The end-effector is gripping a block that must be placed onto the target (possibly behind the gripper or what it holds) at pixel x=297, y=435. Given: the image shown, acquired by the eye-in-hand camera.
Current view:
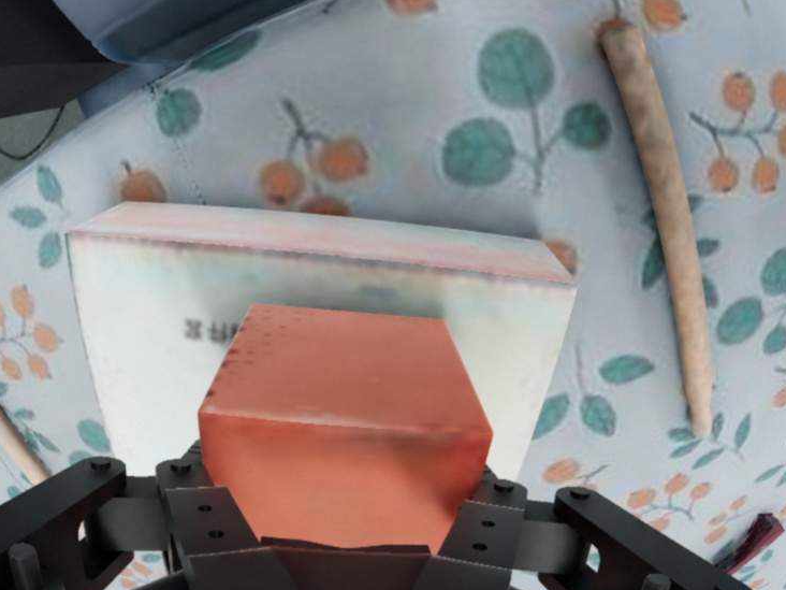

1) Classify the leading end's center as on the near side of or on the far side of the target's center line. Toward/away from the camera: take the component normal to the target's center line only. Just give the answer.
near side
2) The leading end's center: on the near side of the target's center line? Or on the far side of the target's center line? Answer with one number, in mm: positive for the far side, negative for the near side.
-33.6
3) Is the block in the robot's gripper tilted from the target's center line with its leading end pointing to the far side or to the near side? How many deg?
far side, 5.3 deg
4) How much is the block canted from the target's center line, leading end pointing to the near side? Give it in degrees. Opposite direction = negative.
-5.3
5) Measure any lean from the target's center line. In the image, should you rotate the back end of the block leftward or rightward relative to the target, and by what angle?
Leftward, 4.2°
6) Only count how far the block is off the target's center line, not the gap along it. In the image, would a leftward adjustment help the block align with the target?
Yes
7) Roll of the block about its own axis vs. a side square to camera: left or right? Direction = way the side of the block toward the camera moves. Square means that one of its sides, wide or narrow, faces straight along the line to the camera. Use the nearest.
right
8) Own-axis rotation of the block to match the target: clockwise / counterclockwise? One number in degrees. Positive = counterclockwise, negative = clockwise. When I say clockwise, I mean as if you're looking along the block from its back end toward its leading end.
+1.0
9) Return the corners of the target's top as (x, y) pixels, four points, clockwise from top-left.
[62, 231], [581, 282], [484, 562], [131, 515]
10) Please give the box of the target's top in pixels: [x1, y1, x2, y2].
[62, 231, 581, 562]
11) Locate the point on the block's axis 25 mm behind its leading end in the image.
[340, 434]
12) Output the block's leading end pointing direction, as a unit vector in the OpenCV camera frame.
[-0.08, -0.37, 0.93]
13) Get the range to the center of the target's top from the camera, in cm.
21.1 cm
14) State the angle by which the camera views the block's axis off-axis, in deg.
31.9 deg
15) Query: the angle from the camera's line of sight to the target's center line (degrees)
42.5 deg
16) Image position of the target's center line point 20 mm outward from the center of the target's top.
[288, 468]
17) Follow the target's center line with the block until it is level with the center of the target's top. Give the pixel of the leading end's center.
[343, 381]
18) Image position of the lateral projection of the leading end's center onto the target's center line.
[293, 449]
